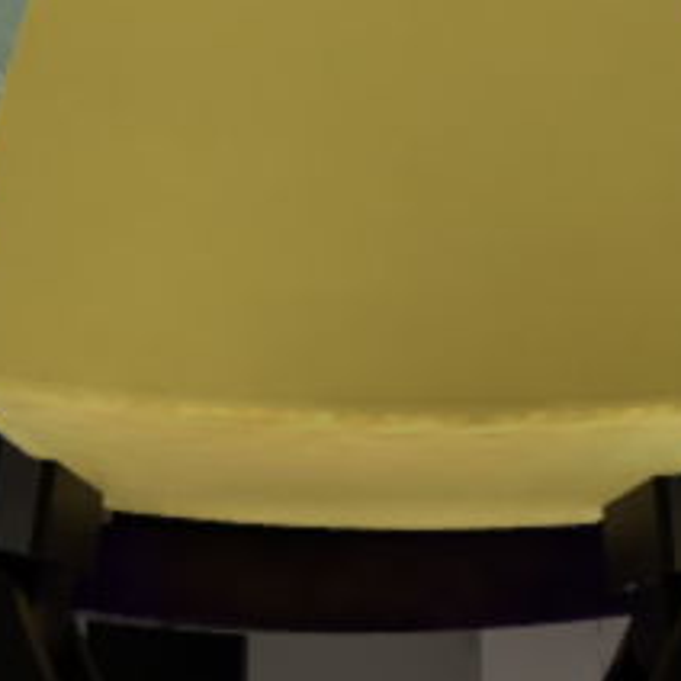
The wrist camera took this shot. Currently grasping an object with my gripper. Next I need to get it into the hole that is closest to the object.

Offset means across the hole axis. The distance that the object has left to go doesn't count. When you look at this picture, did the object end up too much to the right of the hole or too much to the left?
right
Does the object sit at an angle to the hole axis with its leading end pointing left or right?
Right
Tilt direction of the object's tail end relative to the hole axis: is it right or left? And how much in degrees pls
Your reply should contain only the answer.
Left, 4 degrees
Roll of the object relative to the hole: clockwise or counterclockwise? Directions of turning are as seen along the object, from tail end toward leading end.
Clockwise
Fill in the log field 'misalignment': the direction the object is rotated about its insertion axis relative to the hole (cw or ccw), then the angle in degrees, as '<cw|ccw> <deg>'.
cw 2
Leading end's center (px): [357, 315]
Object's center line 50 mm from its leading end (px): [367, 157]
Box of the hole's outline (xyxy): [91, 139, 565, 529]
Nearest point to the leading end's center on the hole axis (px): [337, 311]
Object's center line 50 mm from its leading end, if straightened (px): [397, 164]
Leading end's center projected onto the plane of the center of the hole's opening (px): [351, 334]
